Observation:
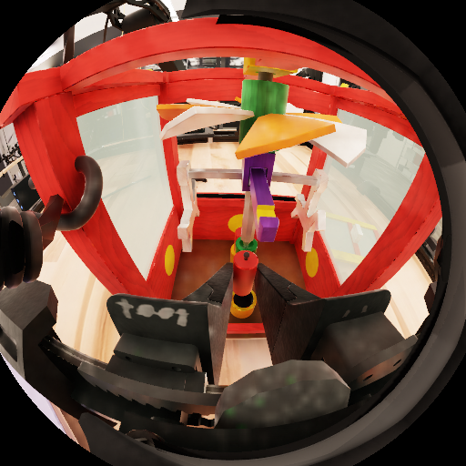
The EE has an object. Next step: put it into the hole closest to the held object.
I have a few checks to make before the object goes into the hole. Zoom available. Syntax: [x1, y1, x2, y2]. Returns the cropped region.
[200, 230, 300, 330]
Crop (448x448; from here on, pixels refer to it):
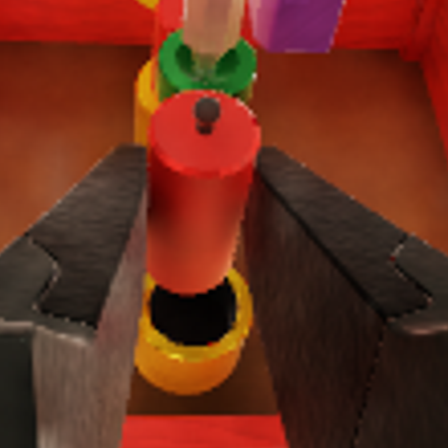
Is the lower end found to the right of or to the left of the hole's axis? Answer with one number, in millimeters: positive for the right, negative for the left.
-2.5
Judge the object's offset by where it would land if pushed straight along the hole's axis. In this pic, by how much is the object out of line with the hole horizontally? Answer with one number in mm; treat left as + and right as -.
+2.5 mm
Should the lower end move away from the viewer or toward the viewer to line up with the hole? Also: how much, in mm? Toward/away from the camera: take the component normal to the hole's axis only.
2.1 mm toward
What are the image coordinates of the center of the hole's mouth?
(193, 305)
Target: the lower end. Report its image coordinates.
(186, 256)
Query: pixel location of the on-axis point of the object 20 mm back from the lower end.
(197, 183)
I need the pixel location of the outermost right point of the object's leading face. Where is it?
(231, 263)
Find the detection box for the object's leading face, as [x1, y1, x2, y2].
[141, 218, 231, 296]
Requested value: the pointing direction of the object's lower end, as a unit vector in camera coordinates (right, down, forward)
[-0.03, 0.73, 0.68]
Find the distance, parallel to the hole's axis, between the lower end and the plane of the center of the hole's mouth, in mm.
12.9 mm
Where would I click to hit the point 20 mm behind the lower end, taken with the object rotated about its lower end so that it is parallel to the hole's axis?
(198, 187)
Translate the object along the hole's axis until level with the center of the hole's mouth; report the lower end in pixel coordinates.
(181, 291)
